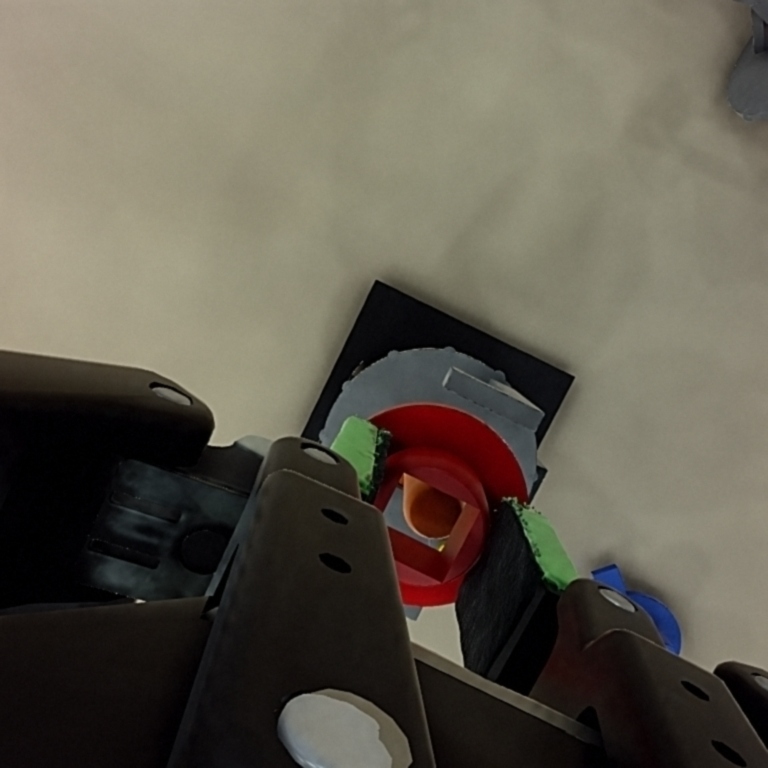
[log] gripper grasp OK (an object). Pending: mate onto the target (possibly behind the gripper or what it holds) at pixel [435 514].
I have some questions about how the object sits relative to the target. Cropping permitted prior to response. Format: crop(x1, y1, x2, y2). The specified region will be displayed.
crop(310, 350, 610, 650)
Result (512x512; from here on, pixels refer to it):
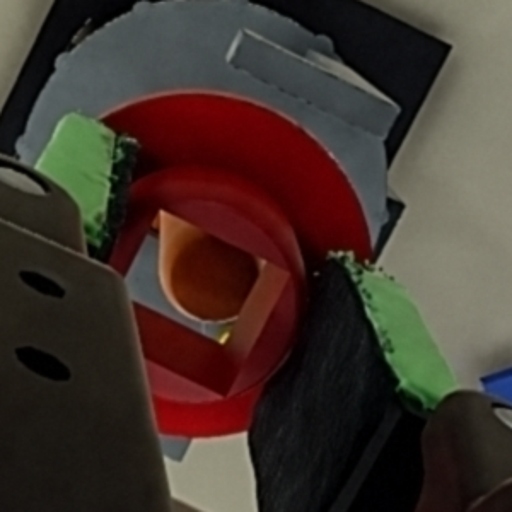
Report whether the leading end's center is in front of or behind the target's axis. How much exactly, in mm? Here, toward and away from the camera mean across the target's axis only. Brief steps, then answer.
Leading end at [194, 259], target at [214, 279]
Gap along the axis ≈ 11.5 mm
Pushed straight on, it lands at [192, 234]
Its miss has a component of 47.6 px toward the viewer
Scale that way ≈ 7.79 px/mm
Offset = 47.6 / 7.79 = 6.1 mm
Answer: in front, 6.1 mm
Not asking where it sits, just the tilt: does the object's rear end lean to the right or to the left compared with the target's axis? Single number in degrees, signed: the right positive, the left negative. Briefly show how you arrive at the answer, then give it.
Leading end at [194, 259]
10 mm back along its center line: [193, 286]
If it were straight, that would be at [196, 284]
The difference has a component of 2.8 px to the left
At about 9.3 px/mm, that's 2.8 / 9.3 = 0.3 mm
Its rear end leans asin(0.3 / 10) = 2° that way, so its leading end points to the right
Answer: -2
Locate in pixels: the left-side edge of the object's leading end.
[23, 275]
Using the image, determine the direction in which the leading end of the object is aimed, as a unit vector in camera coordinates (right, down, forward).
[0.06, -0.12, 0.99]
